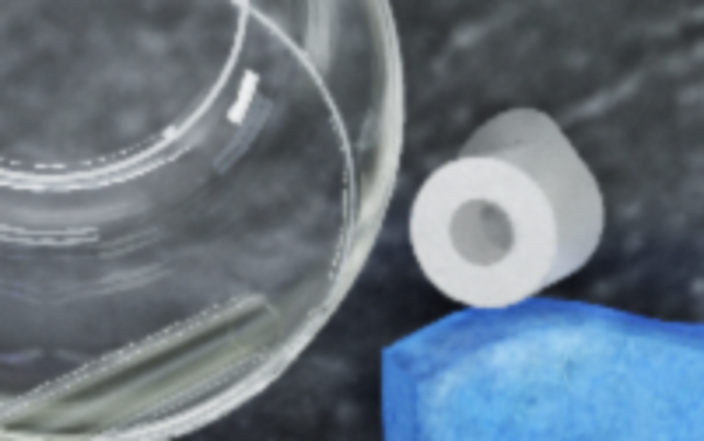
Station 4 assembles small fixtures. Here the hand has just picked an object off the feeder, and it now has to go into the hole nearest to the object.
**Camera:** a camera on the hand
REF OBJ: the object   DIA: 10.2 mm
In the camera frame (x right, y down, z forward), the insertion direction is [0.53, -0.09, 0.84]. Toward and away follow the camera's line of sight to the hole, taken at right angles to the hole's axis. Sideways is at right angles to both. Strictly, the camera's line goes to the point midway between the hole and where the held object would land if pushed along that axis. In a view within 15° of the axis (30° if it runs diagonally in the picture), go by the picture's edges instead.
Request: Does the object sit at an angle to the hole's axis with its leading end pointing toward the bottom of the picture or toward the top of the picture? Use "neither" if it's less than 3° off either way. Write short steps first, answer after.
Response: Leading end at (256, 324)
50 mm back along its center line: (84, 410)
If it were straight, that would be at (80, 397)
The difference has a component of 13.3 px toward the bottom of the picture
At about 7.69 px/mm, that's 13.3 / 7.69 = 1.7 mm
Its back end leans asin(1.7 / 50) = 2° that way, so its leading end points toward the top of the picture
=> neither
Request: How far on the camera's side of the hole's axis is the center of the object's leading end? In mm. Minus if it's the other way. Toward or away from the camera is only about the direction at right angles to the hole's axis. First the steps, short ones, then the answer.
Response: Leading end at (256, 324), hole at (481, 232)
Gap along the axis ≈ 94.4 mm
Pushed straight in, it lands at (473, 235)
Its miss has a component of 8.6 px further from the camera
Scale that way ≈ 4.69 px/mm
Offset = 8.6 / 4.69 = 1.8 mm
=> -1.8
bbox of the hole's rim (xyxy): [449, 198, 514, 265]
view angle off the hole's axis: 22°
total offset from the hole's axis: 1.8 mm
